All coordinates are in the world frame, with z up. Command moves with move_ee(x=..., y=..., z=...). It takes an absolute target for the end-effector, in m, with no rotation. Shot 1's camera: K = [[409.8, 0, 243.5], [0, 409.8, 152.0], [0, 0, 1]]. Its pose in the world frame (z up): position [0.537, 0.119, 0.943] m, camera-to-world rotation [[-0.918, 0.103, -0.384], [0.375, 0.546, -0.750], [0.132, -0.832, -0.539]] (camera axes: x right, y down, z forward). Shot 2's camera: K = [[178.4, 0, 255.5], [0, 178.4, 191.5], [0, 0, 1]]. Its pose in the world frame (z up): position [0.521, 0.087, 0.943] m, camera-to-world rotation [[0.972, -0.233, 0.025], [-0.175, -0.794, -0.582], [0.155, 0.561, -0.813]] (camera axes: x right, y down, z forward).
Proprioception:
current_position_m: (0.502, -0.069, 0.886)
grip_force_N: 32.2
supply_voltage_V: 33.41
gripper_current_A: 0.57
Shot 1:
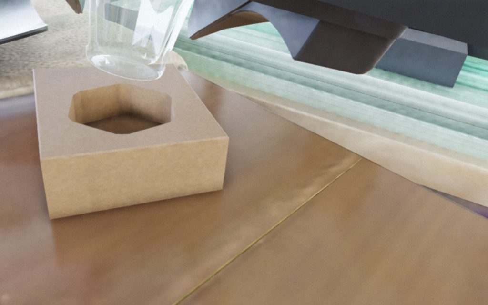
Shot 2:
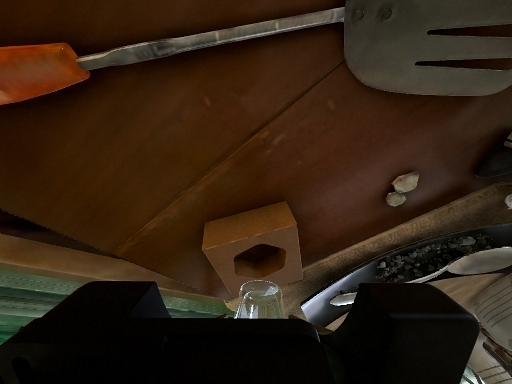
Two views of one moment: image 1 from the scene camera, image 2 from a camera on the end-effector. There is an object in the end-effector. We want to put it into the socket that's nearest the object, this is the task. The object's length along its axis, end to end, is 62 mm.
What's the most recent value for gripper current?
0.57 A
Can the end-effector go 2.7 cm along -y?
move_ee(x=0.502, y=-0.096, z=0.886)
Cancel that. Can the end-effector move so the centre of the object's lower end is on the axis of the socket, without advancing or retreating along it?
move_ee(x=0.507, y=-0.039, z=0.886)
